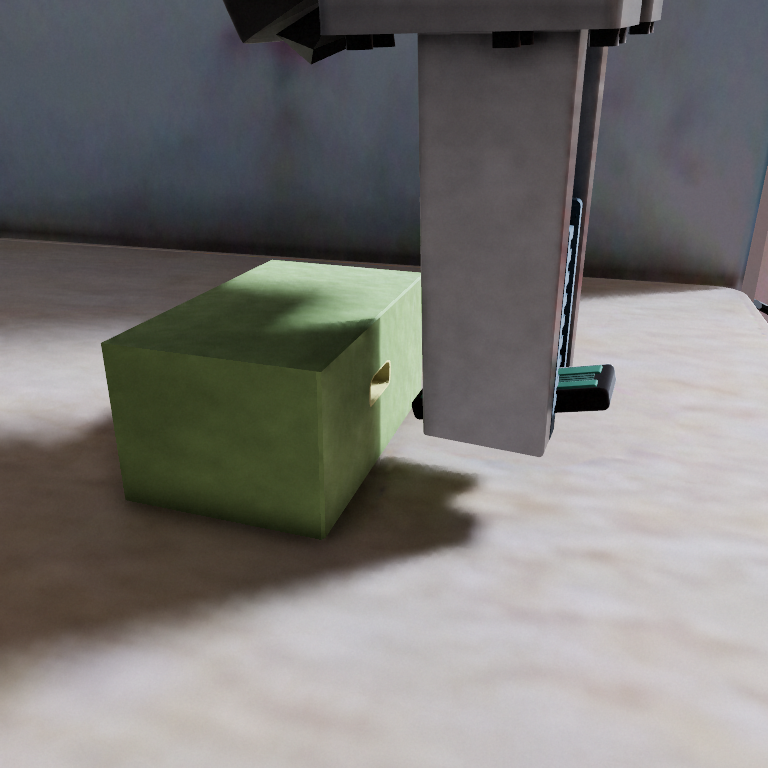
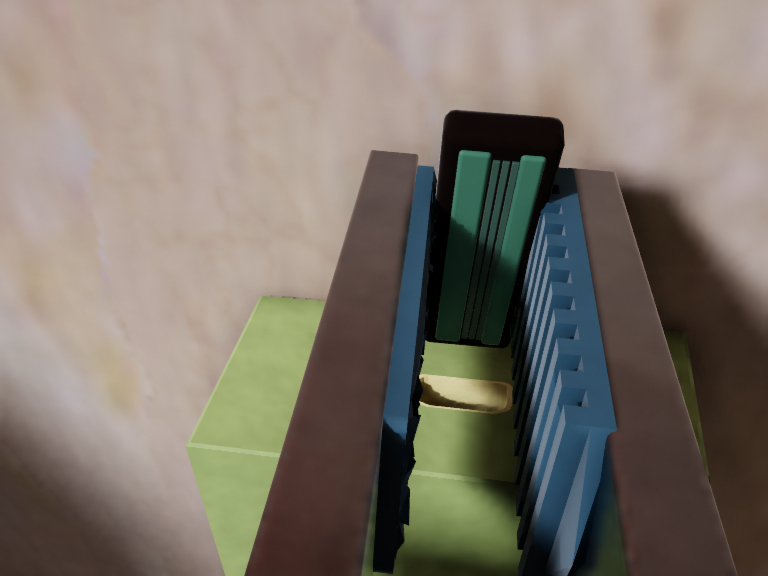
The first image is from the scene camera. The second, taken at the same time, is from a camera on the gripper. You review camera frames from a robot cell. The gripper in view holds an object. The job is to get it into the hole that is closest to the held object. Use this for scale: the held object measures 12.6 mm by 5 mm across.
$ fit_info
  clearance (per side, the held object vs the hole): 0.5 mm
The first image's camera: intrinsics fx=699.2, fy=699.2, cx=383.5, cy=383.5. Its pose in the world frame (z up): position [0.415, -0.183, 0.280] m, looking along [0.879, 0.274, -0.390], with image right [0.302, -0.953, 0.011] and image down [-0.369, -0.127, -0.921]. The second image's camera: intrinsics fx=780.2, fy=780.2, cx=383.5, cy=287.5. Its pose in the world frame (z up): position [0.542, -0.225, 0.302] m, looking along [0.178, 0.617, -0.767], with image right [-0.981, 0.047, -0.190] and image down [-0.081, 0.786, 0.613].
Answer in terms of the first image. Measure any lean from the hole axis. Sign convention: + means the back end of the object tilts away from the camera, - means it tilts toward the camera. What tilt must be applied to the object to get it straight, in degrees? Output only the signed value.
+12
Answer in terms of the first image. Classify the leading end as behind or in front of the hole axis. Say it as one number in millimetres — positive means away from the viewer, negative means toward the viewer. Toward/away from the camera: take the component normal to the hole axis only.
+0.9
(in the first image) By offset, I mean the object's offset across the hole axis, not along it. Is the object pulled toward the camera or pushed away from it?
pushed
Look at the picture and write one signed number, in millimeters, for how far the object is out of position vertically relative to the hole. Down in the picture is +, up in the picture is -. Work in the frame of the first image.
+2.5 mm
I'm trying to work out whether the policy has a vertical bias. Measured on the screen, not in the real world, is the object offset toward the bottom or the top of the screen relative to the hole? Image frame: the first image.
Bottom
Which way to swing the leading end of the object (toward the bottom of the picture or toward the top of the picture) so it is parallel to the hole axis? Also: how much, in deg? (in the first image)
11° up
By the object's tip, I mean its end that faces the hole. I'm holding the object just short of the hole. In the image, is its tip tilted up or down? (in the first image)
Down
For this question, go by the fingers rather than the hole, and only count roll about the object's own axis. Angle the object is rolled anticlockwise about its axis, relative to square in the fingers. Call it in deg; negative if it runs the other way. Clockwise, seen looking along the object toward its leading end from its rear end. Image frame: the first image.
+1
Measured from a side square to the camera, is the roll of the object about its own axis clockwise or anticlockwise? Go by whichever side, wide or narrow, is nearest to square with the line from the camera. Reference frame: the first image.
anticlockwise
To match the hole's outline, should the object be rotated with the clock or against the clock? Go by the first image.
with
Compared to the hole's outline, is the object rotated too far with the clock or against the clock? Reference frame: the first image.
against
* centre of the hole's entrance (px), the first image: (380, 381)
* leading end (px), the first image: (421, 398)
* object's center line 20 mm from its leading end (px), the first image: (510, 392)
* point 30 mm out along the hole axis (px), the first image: (518, 399)
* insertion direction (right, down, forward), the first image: [-0.95, -0.13, 0.27]
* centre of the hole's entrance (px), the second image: (461, 393)
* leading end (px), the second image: (465, 335)
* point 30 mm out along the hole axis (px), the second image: (464, 225)
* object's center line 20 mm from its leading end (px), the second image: (481, 246)
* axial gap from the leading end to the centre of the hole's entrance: 9.4 mm
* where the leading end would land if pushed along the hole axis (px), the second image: (464, 381)
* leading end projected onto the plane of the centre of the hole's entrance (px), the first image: (380, 392)
